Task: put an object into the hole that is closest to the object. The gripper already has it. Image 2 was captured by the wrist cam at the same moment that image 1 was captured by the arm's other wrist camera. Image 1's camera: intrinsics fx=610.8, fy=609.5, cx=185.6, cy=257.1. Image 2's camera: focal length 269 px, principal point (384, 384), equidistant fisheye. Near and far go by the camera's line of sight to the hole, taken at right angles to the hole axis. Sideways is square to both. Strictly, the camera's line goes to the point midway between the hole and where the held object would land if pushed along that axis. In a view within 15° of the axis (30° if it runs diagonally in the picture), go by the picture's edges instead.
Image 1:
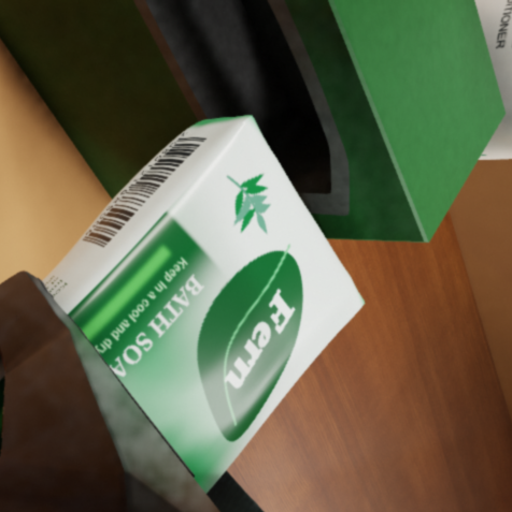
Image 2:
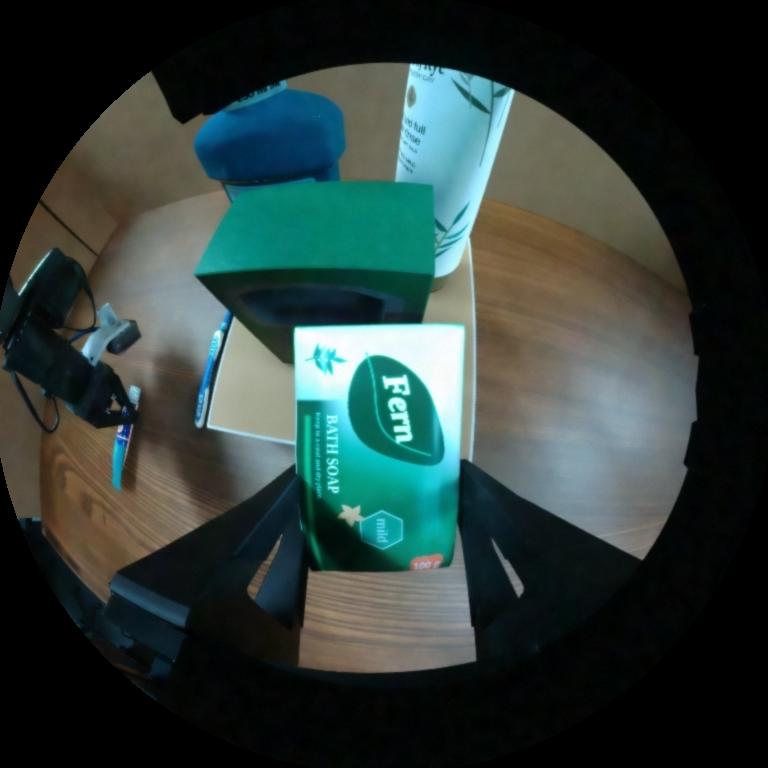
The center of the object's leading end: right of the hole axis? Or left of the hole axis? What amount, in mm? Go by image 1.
24.0 mm right

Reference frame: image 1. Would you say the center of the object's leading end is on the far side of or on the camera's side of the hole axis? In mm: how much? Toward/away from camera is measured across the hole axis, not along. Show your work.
Image 1: leading end at (287, 210), hole at (242, 85)
Image 2: leading end at (380, 328), hole at (312, 309)
Let g be the gap along the axis, d the offset away from image 1's camera, and s the offset to the right in image 1
s ≈ 24.0 mm
In image 1 it looks 11.4 mm out along the axis: 0.74 g + 0.67 d - 0.09 s = 11.4
In image 2 it looks 24.3 mm across the axis (right is positive): 0.78 d + 0.62 s = 24.3
Solving: g = 7.4 mm, d = 12.1 mm
=> 12.1 mm to the far side

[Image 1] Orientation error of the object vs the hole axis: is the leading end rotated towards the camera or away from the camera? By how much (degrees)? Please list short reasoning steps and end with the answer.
If it were straight, the object would be seen about 53° from end-on
It's seen about 67° from end-on
Its rear end leans 67 - 53 = 14° away from the camera, so its leading end points towards the camera
=> 14° towards
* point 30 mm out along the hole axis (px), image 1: (153, 176)
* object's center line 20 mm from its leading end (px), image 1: (227, 277)
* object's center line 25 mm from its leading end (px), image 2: (381, 399)
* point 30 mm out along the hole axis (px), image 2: (297, 385)
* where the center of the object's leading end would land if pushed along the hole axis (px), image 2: (382, 310)
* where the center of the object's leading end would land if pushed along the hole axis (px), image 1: (303, 188)

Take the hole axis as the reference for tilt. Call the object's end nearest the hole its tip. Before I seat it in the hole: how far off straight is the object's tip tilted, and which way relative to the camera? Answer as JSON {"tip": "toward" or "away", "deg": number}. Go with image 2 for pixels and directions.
{"tip": "toward", "deg": 11}

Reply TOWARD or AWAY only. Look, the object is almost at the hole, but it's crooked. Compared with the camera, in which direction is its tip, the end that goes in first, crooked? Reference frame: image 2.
TOWARD
